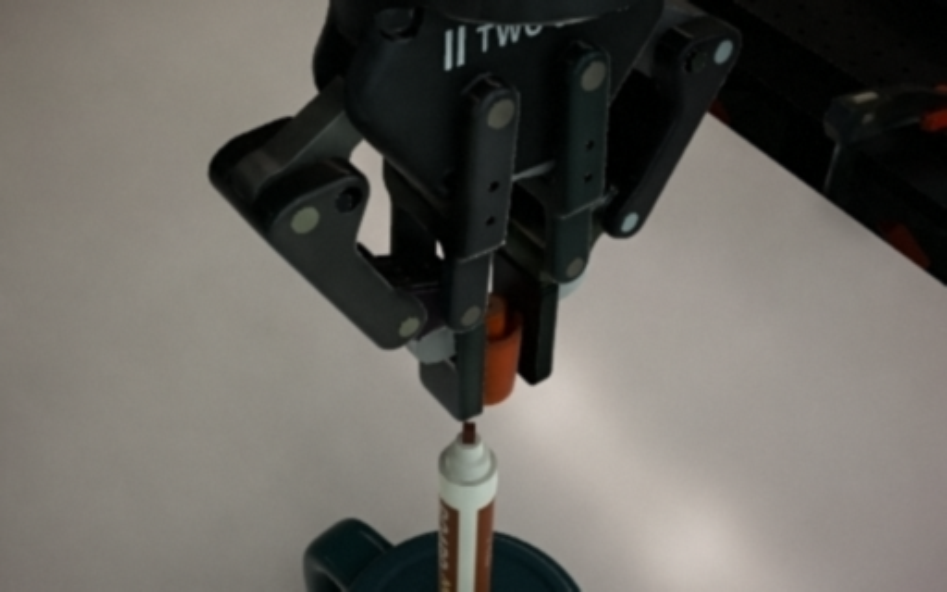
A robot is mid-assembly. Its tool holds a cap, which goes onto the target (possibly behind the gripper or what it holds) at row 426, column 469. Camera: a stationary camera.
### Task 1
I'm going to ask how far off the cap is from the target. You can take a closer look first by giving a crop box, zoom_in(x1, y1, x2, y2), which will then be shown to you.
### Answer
zoom_in(390, 310, 580, 500)
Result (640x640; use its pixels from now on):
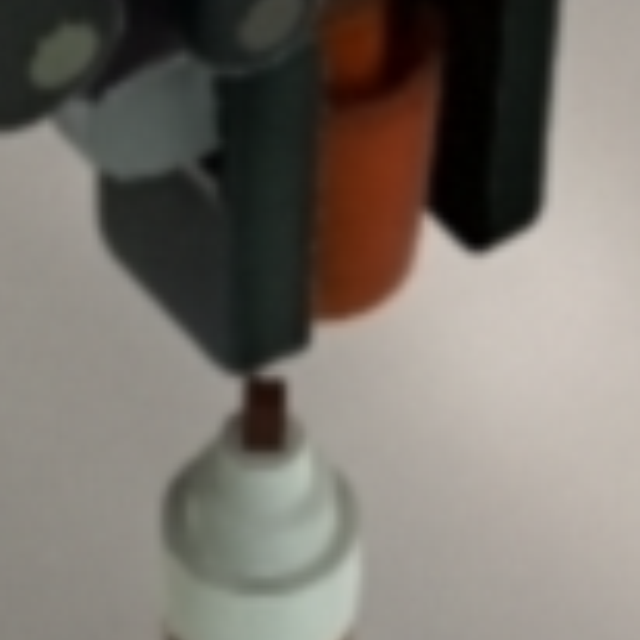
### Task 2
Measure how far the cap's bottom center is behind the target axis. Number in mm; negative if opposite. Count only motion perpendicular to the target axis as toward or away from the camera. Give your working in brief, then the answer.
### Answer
Bottom at [309, 241], target at [264, 391]
Gap along the axis ≈ 15.4 mm
Pushed straight on, it lands at [304, 362]
Its miss has a component of 30.5 px away from the viewer
Scale that way ≈ 9.06 px/mm
Offset = 30.5 / 9.06 = 3.4 mm
Answer: 3.4
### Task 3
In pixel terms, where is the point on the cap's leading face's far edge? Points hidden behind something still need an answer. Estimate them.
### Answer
[311, 161]
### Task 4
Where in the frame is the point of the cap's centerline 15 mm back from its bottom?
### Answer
[316, 116]
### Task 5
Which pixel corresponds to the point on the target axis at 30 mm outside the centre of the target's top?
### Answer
[272, 149]
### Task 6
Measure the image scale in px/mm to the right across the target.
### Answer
11.7
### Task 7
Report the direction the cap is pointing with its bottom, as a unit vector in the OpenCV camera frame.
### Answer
[-0.03, 0.72, 0.69]
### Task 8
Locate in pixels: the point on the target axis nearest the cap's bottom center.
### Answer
[268, 271]
